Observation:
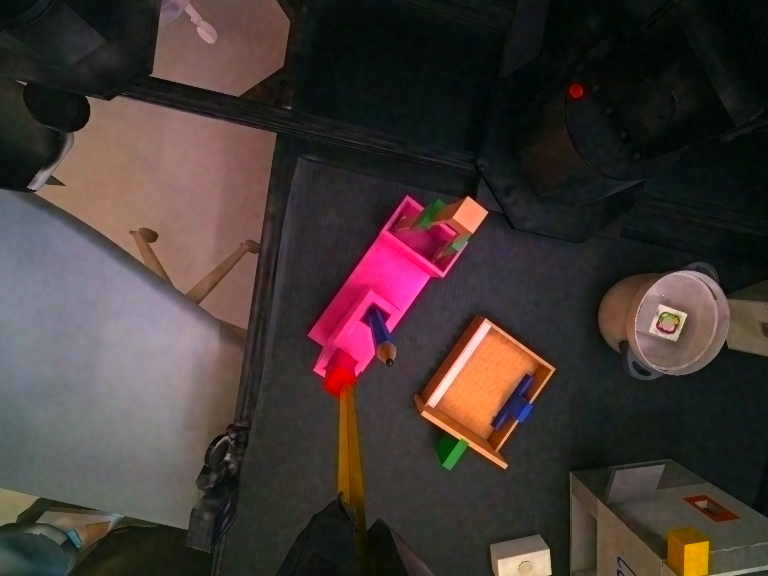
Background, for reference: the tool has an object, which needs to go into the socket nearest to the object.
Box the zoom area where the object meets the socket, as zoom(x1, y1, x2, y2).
zoom(290, 320, 390, 420)
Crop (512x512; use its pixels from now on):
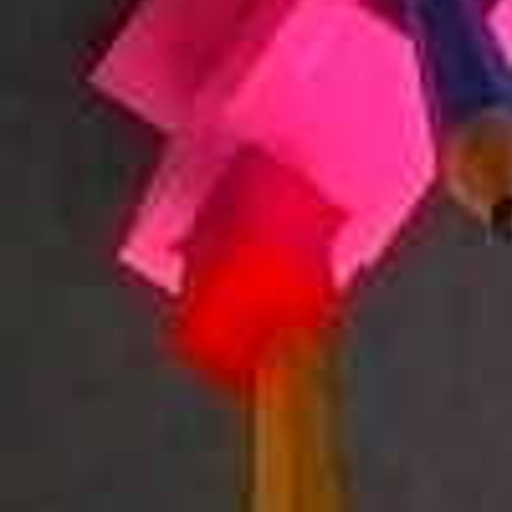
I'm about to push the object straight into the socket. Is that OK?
No. Swing the object's back end 3° to the left and 5° away from the viewer, pivoting on its leading end. Shift the object 6 mm away from the viewer. Then slide it straight in.
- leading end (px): [258, 201]
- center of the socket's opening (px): [261, 229]
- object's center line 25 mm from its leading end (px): [257, 244]
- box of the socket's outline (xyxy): [168, 140, 353, 318]
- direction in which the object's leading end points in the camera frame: [-0.15, 0.02, 0.99]
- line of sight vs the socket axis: 20°
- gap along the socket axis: 4 mm
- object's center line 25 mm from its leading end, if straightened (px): [246, 258]
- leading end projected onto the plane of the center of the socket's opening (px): [260, 192]
